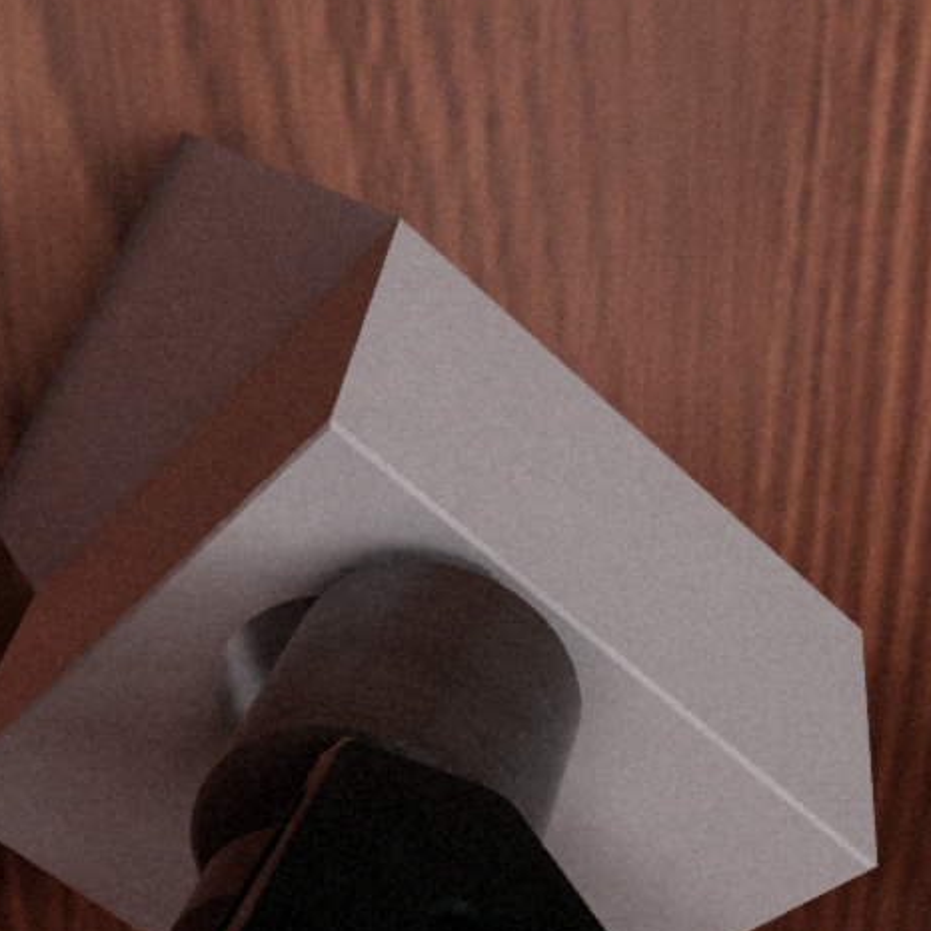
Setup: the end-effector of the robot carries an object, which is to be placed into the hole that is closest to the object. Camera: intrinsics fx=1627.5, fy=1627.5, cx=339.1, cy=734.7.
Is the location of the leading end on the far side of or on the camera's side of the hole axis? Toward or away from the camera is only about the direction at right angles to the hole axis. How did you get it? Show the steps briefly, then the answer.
Leading end at (434, 688), hole at (356, 708)
Gap along the axis ≈ 5.8 mm
Pushed straight in, it lands at (444, 645)
Its miss has a component of 81.5 px towards the camera
Scale that way ≈ 8.15 px/mm
Offset = 81.5 / 8.15 = 10.0 mm
Answer: camera's side

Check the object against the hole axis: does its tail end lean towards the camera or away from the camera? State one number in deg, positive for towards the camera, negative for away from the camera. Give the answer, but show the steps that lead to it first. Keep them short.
If it were straight, the object would be seen about 43° from end-on
It's seen about 36° from end-on
Its tail end leans 43 - 36 = 7° towards the camera, so its leading end points away from the camera
Answer: 7

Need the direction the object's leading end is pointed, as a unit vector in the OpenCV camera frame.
[0.28, -0.55, 0.78]

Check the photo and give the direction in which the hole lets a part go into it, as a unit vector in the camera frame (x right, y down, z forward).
[0.18, -0.68, 0.71]

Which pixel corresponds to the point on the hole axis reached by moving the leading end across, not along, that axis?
(344, 751)
